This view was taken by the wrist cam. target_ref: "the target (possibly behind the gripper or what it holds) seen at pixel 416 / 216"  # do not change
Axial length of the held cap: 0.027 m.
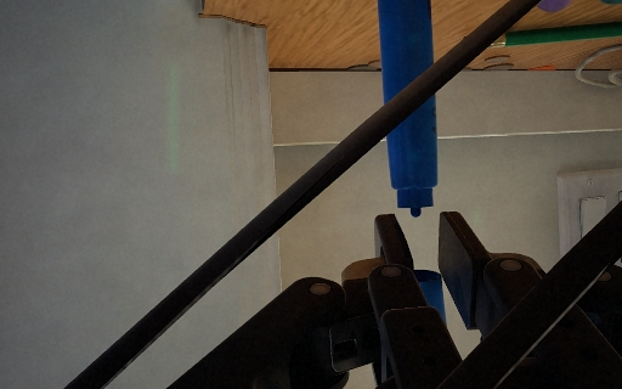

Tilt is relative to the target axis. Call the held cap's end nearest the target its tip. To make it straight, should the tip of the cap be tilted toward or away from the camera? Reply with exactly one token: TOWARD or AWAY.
AWAY
